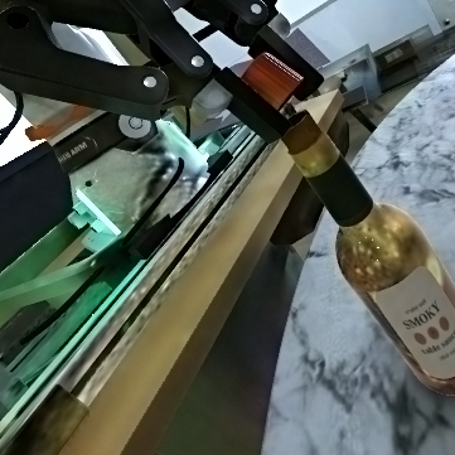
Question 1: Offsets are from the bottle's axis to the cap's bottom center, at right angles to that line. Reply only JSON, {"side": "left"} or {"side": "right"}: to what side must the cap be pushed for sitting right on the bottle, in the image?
{"side": "left"}

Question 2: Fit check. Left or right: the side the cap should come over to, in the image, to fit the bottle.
Left

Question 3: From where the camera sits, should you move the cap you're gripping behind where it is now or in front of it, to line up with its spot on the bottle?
Behind

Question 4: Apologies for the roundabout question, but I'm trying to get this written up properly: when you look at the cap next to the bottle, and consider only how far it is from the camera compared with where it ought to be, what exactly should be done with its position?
Move it farther from the camera

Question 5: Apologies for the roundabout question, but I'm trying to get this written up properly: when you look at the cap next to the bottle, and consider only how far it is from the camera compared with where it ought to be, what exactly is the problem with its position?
It's too close to the camera

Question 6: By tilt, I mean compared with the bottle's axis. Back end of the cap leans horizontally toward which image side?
Left

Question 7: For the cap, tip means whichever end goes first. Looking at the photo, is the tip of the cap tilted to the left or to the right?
To the right.

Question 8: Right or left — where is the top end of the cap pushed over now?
It is pushed over to the left.

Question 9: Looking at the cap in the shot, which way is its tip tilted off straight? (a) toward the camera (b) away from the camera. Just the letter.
a
